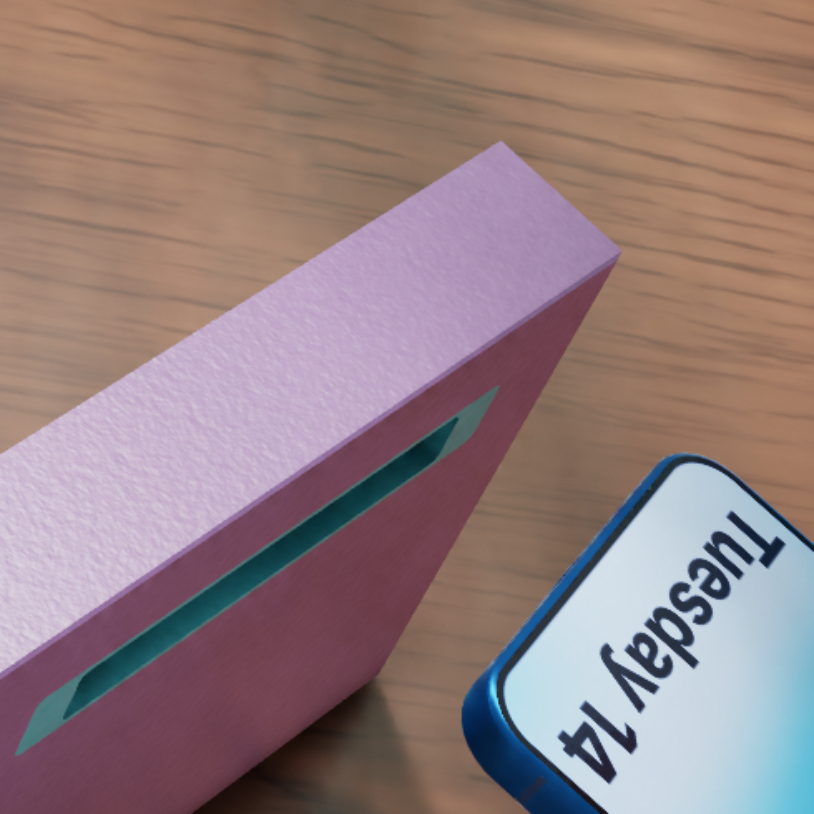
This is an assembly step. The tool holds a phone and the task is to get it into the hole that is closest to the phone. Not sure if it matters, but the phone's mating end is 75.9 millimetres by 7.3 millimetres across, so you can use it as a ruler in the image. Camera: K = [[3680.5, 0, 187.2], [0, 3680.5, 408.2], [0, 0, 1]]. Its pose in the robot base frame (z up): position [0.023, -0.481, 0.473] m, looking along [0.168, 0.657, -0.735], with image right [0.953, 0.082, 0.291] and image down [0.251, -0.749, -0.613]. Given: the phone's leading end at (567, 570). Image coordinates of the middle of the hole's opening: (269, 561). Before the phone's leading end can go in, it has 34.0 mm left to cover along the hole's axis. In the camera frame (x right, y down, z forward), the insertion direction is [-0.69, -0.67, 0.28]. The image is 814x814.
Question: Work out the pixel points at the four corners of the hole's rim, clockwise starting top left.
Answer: (82, 675), (462, 412), (436, 459), (60, 722)
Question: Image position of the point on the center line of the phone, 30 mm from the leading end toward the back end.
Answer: (738, 723)
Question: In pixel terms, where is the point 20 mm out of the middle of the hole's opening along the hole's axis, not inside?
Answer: (370, 660)
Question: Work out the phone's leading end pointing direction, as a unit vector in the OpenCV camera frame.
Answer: [-0.74, -0.67, 0.07]
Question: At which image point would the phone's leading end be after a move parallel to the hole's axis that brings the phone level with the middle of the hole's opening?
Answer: (386, 398)
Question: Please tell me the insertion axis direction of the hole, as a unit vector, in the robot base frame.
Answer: [-0.78, 0.63, 0.00]
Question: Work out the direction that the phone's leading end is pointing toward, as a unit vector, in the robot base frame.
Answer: [-0.86, 0.49, 0.14]
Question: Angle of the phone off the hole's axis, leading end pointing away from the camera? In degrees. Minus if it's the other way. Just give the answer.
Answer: -12
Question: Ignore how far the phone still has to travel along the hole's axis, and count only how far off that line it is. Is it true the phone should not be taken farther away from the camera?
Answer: No
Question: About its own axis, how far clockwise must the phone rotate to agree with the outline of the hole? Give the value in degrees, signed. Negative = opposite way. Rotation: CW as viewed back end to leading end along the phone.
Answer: -11
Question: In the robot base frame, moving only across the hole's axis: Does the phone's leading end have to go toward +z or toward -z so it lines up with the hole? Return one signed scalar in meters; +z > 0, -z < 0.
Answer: -0.0301
